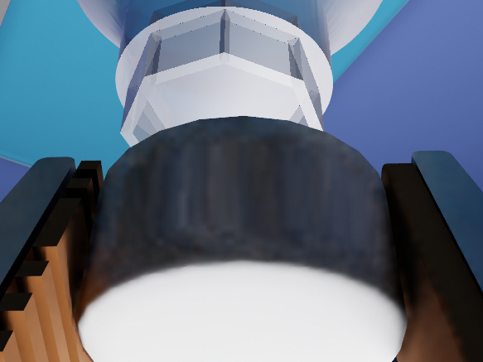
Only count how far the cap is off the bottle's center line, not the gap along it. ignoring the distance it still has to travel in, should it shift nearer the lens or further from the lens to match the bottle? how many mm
further from the lens, 1.6 mm
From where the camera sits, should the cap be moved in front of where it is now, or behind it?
behind
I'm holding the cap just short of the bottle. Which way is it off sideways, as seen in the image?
Right.
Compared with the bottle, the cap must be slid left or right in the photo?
Left
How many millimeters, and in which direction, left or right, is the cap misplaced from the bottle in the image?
2.3 mm, right
